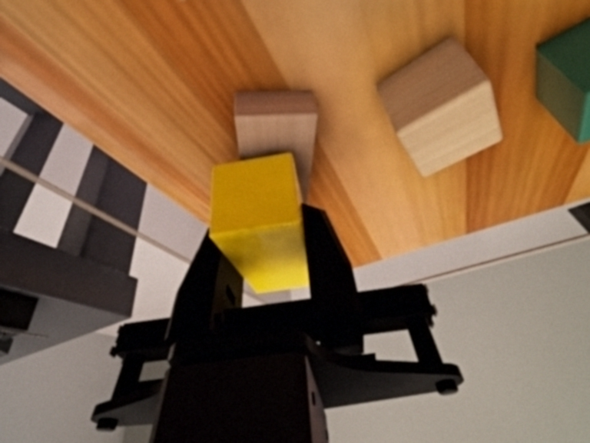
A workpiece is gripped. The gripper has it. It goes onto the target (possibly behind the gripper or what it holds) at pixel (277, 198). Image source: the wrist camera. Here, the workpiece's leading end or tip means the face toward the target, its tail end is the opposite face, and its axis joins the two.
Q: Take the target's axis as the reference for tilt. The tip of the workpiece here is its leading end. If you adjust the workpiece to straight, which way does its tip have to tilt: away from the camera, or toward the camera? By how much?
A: Away from the camera, 4 degrees

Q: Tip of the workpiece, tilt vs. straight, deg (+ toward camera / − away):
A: 4°

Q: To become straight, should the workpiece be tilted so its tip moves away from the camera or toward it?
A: It should be tilted so its tip moves away from the camera.

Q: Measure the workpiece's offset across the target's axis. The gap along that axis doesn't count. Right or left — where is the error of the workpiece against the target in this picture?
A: Left

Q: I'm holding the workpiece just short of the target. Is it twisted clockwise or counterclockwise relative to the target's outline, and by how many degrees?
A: Counterclockwise, 11 degrees.

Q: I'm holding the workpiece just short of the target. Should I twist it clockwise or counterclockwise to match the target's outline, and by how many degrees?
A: Clockwise, 11 degrees.

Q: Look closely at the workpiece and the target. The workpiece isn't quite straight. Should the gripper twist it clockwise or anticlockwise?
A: clockwise
